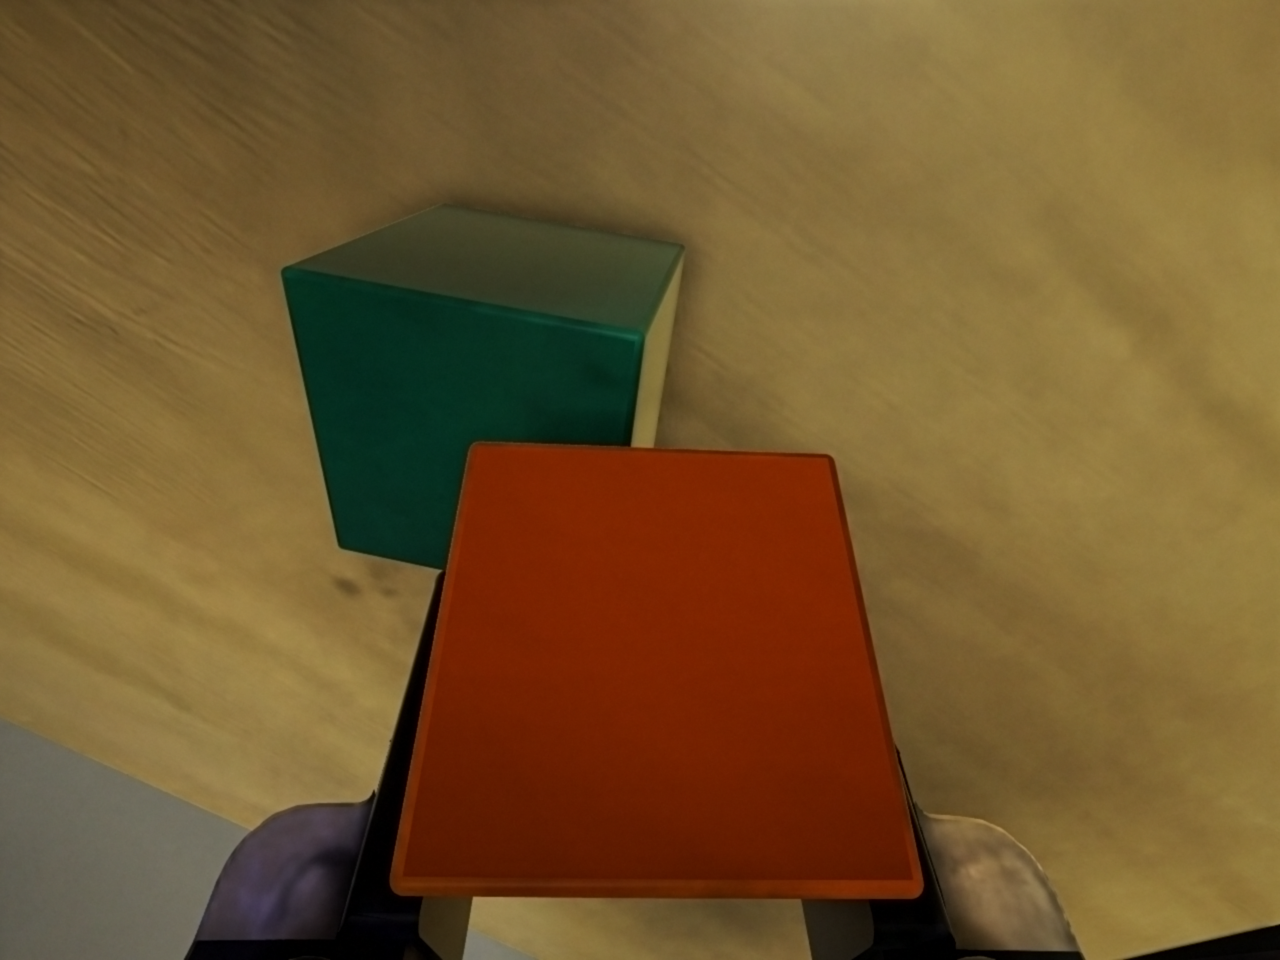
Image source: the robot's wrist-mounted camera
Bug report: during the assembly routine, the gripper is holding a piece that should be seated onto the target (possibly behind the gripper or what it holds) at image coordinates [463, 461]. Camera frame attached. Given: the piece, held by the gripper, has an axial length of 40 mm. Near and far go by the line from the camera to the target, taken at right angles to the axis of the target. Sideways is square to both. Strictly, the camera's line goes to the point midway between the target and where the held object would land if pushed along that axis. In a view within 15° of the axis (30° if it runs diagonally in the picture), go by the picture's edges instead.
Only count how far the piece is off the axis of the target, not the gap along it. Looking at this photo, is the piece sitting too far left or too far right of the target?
It's sitting too far right.

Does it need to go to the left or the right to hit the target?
left

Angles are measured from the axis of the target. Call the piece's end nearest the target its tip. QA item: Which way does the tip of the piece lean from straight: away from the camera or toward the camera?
The tip leans 18° toward the camera.

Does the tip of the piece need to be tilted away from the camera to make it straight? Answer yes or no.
yes

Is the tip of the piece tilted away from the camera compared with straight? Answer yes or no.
no

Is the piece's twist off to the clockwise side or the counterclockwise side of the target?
counterclockwise

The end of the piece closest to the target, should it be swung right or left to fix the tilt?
It should be swung right.

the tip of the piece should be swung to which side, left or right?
right
